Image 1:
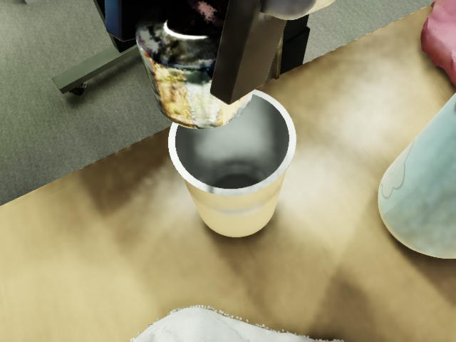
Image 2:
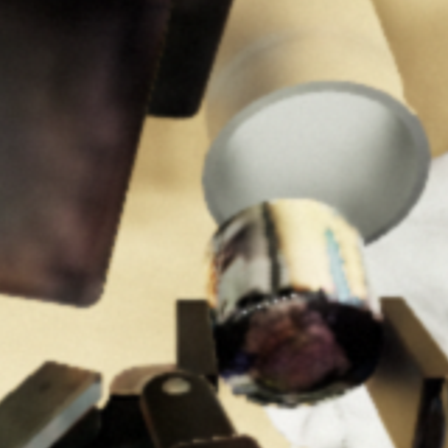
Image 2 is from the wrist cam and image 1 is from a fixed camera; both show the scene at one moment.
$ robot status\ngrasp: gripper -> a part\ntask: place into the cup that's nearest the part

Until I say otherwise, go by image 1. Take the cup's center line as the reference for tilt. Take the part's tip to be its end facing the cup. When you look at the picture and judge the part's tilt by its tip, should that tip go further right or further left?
The tip should go further right.
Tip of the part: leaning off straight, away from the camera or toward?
Toward
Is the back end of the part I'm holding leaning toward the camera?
No.
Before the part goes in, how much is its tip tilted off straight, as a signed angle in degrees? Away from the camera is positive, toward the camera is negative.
-2.0°
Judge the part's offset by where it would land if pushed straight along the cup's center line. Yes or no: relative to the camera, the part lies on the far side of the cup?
Yes
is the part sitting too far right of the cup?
no
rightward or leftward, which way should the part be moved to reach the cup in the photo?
rightward
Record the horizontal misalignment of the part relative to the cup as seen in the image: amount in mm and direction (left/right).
8.9 mm left
